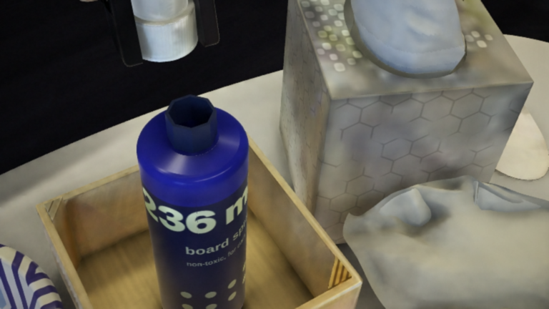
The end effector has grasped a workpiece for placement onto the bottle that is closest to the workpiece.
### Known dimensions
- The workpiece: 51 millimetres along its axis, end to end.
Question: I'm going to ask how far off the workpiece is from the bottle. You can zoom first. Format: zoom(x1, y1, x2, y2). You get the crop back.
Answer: zoom(40, 0, 230, 190)
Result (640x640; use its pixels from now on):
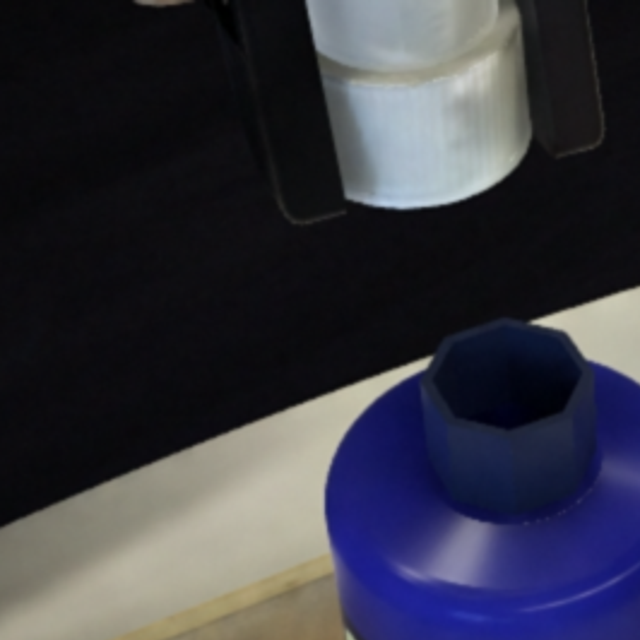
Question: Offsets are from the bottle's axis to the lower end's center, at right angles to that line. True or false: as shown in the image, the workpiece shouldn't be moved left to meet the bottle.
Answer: True
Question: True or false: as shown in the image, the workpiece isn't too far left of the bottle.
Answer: False
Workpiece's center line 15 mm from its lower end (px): [401, 28]
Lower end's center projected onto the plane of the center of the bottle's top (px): [435, 339]
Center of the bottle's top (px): [507, 376]
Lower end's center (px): [414, 133]
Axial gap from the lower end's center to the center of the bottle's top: 33 mm
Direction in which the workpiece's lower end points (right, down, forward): [-0.02, 0.67, 0.74]
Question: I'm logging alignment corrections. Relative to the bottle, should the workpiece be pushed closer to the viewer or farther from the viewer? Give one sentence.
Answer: It should be pushed closer to the viewer.
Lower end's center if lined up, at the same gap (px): [494, 171]
